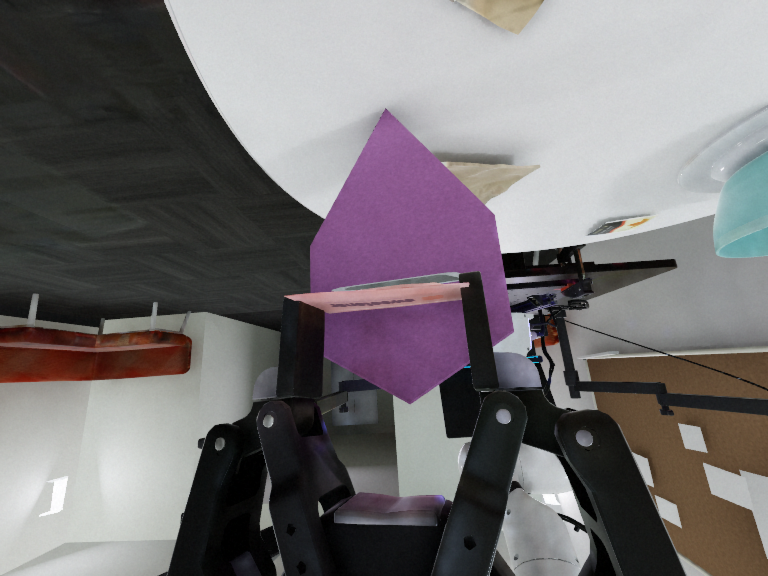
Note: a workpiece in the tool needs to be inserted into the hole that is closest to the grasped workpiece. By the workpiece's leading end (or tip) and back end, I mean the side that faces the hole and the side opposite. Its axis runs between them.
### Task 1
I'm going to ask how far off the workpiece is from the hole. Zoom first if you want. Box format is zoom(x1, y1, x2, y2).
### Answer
zoom(300, 200, 570, 470)
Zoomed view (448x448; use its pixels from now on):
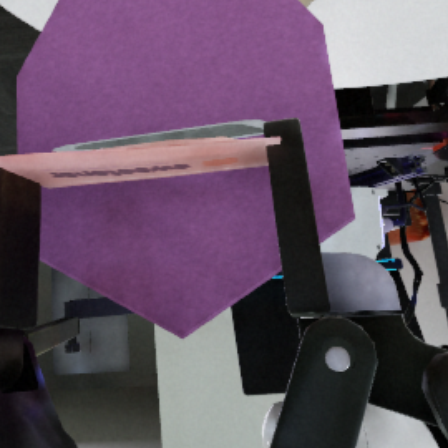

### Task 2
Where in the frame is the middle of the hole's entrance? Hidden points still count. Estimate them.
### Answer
(165, 139)

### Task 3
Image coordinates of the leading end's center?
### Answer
(155, 177)

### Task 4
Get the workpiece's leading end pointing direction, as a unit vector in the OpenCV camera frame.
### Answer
[0.27, 0.23, 0.94]

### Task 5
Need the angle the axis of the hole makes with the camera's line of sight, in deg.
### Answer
18

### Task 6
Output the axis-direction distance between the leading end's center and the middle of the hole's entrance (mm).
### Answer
32.0

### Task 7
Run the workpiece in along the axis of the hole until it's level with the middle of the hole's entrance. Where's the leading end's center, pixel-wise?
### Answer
(178, 193)

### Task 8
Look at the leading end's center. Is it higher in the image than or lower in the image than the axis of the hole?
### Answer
Lower
